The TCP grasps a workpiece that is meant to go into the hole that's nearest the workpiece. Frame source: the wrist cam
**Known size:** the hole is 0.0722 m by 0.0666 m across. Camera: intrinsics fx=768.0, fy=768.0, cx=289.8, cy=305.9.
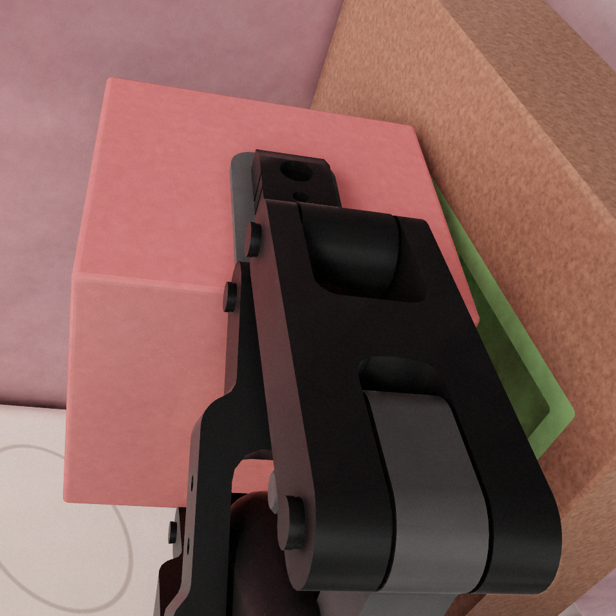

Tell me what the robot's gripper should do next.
Swing the workpiece's back end 8° toward the bottom of the picture and 8° toward the viewer, pivoting on its leading end. Shift the workpiece 0.0162 m toward the bottom of the picture and 0.0053 m away from the viewer. Then push it straight in.

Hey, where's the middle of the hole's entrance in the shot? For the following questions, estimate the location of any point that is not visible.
(420, 386)

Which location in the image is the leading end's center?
(391, 323)

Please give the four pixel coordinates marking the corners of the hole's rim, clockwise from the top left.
(423, 192), (551, 409), (416, 573), (338, 372)

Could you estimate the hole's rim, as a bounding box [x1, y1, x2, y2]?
[338, 192, 551, 573]

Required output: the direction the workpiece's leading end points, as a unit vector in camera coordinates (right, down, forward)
[0.97, 0.10, 0.21]

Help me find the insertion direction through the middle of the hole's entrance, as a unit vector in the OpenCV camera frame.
[0.93, -0.03, 0.36]

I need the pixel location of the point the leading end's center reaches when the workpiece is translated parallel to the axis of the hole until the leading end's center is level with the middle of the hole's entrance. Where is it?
(426, 321)

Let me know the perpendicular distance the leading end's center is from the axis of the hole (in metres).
0.0171
